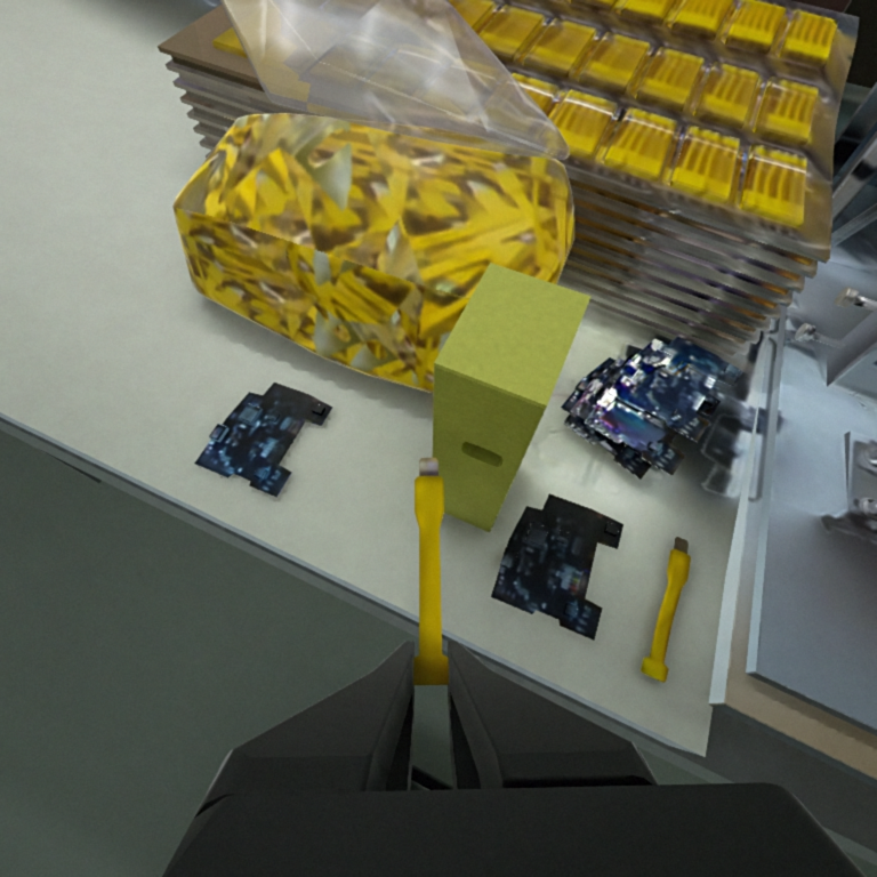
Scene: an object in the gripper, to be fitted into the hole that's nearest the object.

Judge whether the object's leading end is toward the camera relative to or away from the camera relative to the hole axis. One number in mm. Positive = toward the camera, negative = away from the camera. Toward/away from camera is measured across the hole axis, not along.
2.3
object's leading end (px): [428, 458]
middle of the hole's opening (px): [481, 454]
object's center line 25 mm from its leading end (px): [429, 531]
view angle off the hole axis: 65 degrees
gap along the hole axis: 11.0 mm
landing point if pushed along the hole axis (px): [442, 432]
